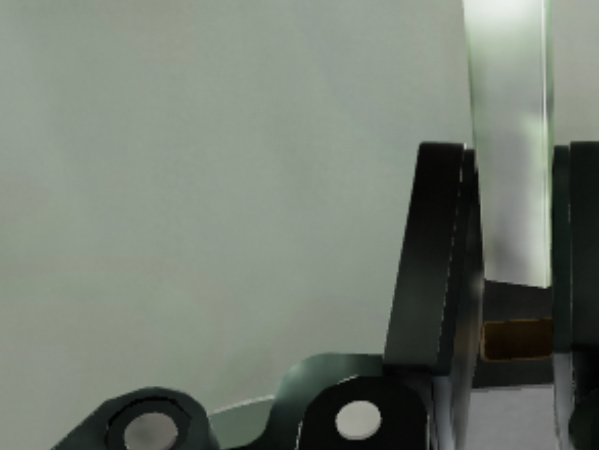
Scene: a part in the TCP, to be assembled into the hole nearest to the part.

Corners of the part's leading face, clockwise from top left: [489, 253], [558, 262], [551, 290], [480, 281]
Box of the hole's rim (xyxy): [482, 318, 567, 360]
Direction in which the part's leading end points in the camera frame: [0.05, 0.77, 0.63]
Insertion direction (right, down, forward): [0.05, 0.79, 0.61]
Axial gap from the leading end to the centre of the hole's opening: 10 mm
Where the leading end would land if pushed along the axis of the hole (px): [522, 326]
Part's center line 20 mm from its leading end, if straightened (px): [513, 152]
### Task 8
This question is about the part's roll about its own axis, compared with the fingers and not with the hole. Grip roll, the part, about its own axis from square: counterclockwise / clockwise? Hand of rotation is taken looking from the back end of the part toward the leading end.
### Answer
Clockwise
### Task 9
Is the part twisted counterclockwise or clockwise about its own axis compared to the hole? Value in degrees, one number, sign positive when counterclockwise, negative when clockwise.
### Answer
-15
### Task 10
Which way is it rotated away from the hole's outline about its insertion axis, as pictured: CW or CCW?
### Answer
CW
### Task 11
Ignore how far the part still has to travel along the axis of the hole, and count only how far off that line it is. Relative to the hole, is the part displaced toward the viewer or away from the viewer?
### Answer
Away from the viewer
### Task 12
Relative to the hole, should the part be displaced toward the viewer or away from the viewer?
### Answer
Toward the viewer
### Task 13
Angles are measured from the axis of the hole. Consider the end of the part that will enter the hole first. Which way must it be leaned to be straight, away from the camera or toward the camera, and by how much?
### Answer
Toward the camera, 2°
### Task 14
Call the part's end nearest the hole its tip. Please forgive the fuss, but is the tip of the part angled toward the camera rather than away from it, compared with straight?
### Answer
No
